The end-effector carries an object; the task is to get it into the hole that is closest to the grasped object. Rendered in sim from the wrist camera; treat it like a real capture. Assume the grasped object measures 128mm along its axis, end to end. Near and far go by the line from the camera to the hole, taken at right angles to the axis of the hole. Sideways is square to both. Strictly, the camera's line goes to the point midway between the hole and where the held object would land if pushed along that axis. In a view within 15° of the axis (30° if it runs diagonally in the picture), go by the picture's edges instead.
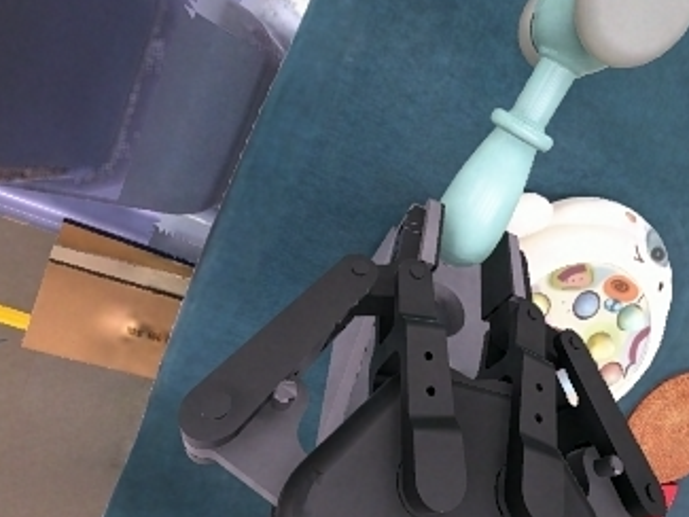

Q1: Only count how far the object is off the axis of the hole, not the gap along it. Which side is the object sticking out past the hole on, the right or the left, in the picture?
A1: left
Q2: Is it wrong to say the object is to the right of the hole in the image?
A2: Yes
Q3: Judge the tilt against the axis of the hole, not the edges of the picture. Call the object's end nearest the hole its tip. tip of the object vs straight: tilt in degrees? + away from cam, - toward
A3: -17°
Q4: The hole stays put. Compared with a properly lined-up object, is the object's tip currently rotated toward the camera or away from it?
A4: The tip is rotated 17° toward the camera.
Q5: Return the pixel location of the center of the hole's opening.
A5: (437, 307)
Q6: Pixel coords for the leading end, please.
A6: (446, 261)
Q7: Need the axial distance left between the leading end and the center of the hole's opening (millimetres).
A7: 34.0 mm
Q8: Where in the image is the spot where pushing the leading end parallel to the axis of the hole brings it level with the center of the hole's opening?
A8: (415, 298)
